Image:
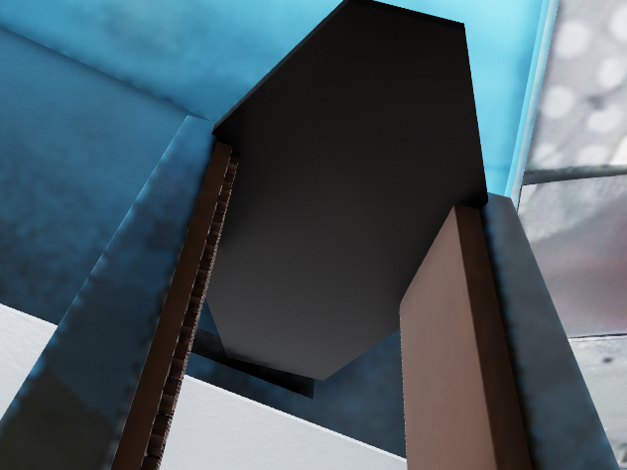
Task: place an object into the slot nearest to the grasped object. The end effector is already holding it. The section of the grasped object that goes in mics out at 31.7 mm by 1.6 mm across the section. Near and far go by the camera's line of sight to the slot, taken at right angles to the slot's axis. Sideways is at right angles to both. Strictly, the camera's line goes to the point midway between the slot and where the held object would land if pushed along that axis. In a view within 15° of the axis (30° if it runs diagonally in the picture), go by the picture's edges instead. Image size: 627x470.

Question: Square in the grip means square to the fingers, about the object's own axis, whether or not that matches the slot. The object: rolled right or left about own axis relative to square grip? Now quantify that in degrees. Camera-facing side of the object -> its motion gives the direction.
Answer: 0°
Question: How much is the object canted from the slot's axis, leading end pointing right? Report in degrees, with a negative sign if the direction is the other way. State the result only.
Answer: 10
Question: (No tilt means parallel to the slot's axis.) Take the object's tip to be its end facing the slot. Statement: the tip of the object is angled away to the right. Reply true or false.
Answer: true
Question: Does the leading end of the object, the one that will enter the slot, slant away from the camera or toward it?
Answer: away
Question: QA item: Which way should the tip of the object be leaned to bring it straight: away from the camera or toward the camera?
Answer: The tip should be leaned 10° toward the camera.
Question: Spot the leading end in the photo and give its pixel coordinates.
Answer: [276, 365]
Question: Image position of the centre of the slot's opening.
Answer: [217, 348]
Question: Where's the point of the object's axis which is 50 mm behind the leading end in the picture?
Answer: [365, 122]
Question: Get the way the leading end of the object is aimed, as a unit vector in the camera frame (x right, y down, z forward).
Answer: [-0.18, 0.68, 0.72]
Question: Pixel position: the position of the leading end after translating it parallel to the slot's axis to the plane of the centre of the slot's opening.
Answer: [268, 375]
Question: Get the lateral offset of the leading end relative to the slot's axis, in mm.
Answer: 9.5 mm
